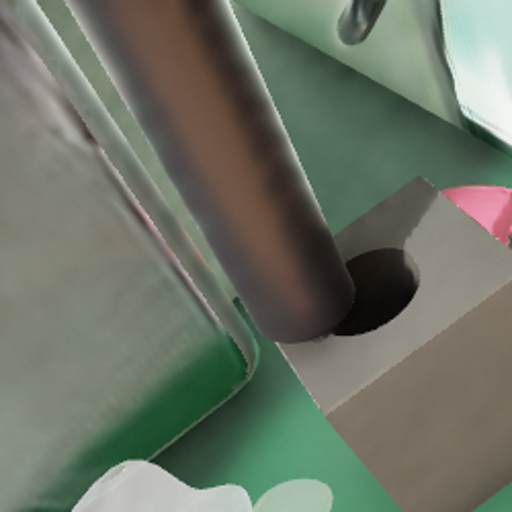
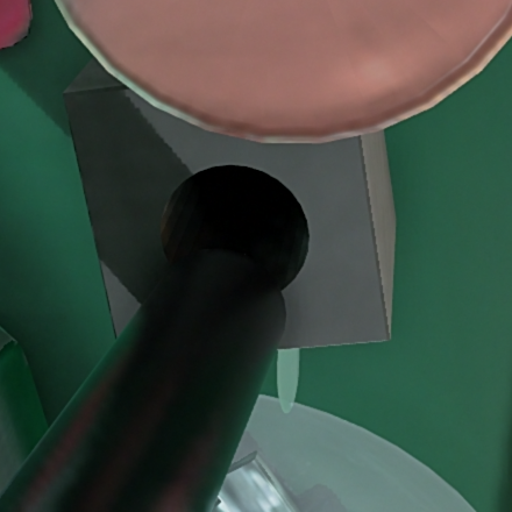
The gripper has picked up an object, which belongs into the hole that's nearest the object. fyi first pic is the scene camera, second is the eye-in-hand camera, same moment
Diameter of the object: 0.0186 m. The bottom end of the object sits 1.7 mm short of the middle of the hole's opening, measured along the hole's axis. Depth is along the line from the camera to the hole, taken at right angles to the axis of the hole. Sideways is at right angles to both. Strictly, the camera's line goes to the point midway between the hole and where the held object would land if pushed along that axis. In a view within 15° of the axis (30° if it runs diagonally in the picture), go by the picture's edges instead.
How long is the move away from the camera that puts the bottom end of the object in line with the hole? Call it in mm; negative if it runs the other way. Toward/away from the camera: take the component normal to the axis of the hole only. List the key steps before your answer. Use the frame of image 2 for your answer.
Image 2: leading end at (221, 310), hole at (234, 235)
Image 1: leading end at (307, 309), hole at (366, 290)
Let g be the gap along the axis, d the offset away from image 2's camera, and s the offset to the right in image 2
s ≈ 1.4 mm
In image 2 it looks 10.5 mm out along the axis: 0.41 g + 0.91 d - 0.01 s = 10.5
In image 1 it looks 2.8 mm out along the axis: 0.79 g + 0.21 d - 0.58 s = 2.8
Solving: g = 1.7 mm, d = 10.8 mm
Answer: -10.8
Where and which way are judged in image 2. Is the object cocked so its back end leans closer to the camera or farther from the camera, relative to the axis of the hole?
Closer
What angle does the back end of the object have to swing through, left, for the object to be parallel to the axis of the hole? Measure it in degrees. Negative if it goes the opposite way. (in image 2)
-4
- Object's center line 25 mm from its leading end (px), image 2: (184, 375)
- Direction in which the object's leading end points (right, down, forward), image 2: [0.21, -0.22, 0.95]
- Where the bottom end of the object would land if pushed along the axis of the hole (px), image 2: (222, 304)
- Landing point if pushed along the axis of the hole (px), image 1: (311, 315)
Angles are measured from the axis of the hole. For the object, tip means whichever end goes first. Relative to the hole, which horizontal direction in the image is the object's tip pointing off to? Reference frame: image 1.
Left
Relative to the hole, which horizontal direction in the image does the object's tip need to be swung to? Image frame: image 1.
Right
